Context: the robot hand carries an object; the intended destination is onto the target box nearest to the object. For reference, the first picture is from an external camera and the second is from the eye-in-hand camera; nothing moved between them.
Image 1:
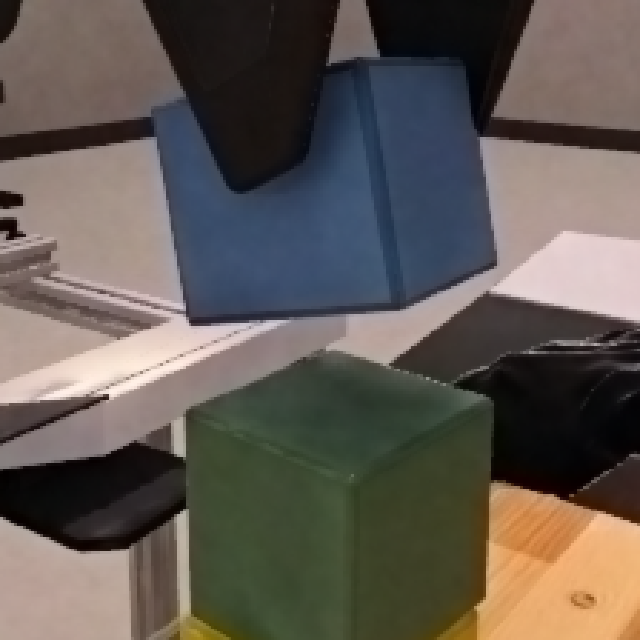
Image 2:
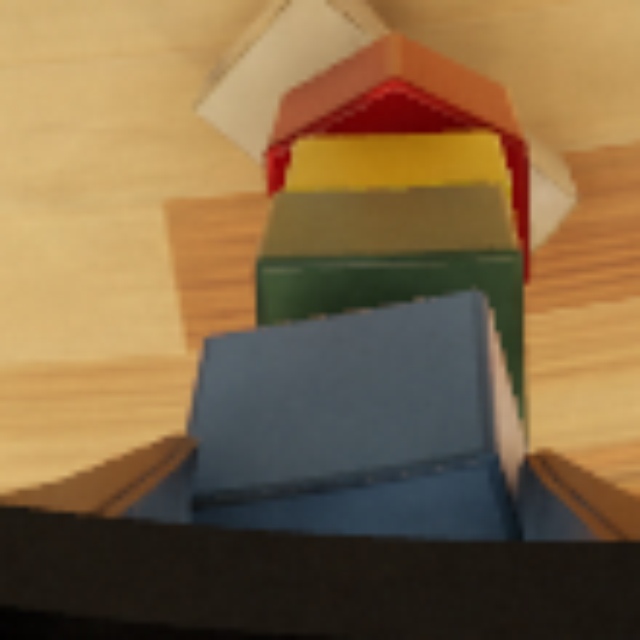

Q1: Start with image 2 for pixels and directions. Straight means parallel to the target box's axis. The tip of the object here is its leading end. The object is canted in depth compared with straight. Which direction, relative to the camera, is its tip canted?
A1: Toward the camera

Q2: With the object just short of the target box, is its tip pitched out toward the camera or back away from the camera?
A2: Out toward the camera

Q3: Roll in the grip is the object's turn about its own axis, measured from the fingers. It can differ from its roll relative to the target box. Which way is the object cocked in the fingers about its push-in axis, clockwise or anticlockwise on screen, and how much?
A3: anticlockwise, 16°

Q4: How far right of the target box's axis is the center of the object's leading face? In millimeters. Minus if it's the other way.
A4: -1.6

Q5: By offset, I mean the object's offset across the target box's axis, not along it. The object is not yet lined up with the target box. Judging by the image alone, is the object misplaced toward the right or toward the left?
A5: Toward the left

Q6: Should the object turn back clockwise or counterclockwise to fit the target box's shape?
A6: clockwise

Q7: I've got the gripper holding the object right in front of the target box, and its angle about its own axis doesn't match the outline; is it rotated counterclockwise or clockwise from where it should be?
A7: It's rotated 11° counterclockwise from where it should be.
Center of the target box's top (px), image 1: [342, 402]
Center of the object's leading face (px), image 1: [349, 296]
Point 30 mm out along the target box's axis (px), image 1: [343, 171]
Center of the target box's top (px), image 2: [391, 375]
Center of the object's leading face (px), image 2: [376, 427]
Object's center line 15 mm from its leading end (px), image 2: [374, 518]
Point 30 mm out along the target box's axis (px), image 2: [393, 489]
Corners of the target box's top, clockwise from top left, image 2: [252, 258], [522, 251], [527, 483], [265, 490]
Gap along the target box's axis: 13.7 mm
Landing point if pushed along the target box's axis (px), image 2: [377, 379]
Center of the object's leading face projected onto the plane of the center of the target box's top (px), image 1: [348, 397]

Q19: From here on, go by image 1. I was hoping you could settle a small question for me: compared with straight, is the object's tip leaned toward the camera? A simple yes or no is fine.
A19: Yes

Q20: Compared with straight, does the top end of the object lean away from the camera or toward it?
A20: away
